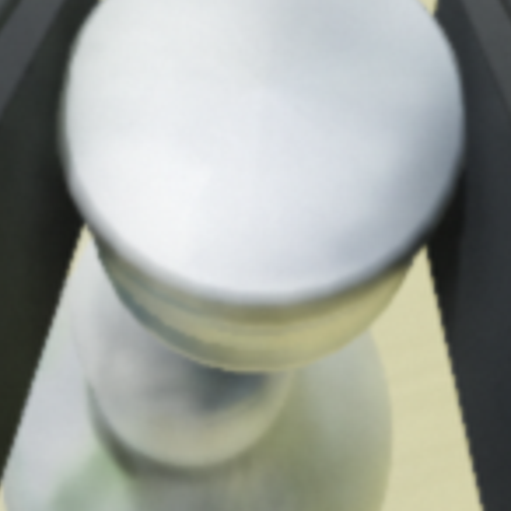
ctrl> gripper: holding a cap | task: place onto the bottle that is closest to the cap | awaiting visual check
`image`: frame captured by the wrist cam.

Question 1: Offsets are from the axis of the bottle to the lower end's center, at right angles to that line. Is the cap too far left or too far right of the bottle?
right
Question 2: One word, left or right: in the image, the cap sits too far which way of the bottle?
right
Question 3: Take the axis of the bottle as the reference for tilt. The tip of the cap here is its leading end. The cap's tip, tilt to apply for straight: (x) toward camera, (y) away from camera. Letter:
x
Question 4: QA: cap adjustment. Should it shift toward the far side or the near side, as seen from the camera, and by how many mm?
Far side, 0.9 mm
